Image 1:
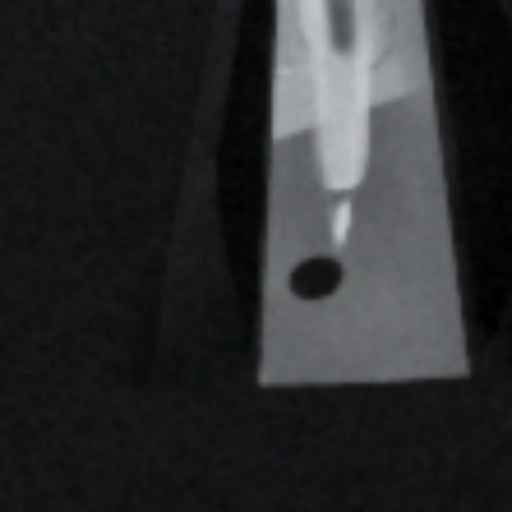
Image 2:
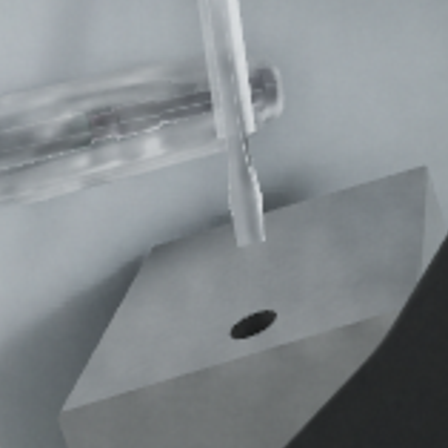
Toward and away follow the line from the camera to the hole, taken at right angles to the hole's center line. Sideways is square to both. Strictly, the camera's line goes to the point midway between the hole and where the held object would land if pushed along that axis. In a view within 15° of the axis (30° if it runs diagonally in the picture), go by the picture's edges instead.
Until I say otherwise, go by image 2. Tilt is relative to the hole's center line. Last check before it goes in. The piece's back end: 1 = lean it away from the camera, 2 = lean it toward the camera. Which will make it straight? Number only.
2

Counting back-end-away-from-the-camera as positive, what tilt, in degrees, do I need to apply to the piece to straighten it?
-17 degrees

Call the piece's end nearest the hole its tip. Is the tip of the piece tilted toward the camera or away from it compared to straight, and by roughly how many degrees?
Toward the camera, 17°

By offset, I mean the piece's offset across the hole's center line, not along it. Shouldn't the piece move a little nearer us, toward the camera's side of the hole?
Yes

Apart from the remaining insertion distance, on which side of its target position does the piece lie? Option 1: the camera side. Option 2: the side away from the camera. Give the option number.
2

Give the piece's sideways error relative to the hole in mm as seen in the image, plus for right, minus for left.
+3.4 mm

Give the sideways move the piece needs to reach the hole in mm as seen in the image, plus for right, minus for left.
-3.4 mm

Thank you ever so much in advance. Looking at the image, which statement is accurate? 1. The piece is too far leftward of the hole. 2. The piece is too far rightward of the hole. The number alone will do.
2

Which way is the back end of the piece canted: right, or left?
It's canted right.
